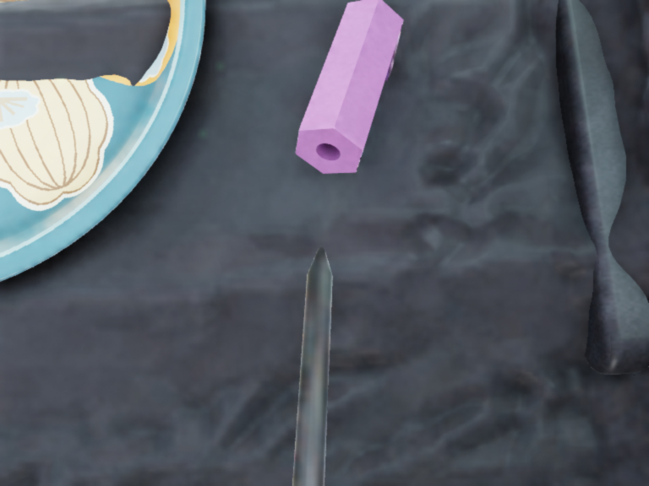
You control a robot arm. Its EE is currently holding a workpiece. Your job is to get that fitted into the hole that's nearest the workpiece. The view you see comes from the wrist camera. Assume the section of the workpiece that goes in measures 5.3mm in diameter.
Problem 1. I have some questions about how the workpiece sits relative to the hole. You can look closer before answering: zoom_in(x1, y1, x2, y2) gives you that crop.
zoom_in(190, 120, 500, 430)
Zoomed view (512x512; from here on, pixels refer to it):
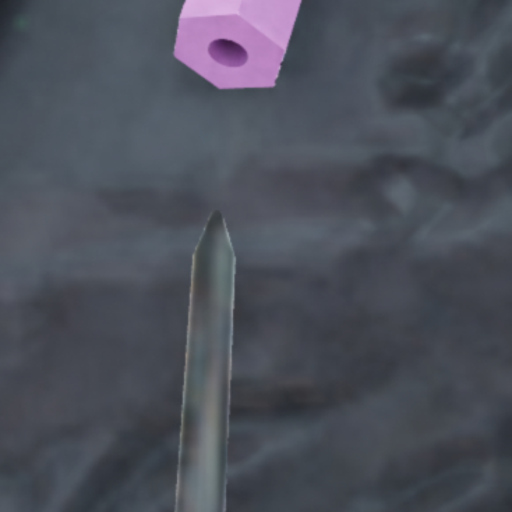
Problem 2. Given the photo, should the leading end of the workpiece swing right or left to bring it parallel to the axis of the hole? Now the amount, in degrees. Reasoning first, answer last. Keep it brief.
Leading end at [216, 213]
30 mm back along its center line: [204, 425]
If it were straight, that would be at [147, 427]
The difference has a component of 51.9 px right
At about 8.73 px/mm, that's 51.9 / 8.73 = 5.9 mm
Its back end leans asin(5.9 / 30) = 11° that way, so its leading end points left
Final answer: right, 11°
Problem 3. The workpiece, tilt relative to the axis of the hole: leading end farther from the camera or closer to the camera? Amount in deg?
farther, 9°
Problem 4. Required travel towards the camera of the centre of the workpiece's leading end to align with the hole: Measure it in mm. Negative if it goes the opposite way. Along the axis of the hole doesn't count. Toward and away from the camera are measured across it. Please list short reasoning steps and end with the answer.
Leading end at [216, 213], hole at [227, 53]
Gap along the axis ≈ 28.9 mm
Pushed straight in, it lands at [269, 47]
Its miss has a component of 18.5 px closer to the camera
Scale that way ≈ 4.28 px/mm
Offset = 18.5 / 4.28 = 4.3 mm
Final answer: -4.3
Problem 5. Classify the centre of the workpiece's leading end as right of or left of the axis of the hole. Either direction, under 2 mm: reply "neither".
right
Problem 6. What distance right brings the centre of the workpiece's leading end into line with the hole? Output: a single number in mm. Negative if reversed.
-5.5
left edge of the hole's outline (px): [207, 46]
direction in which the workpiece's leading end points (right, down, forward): [0.04, -0.80, 0.61]
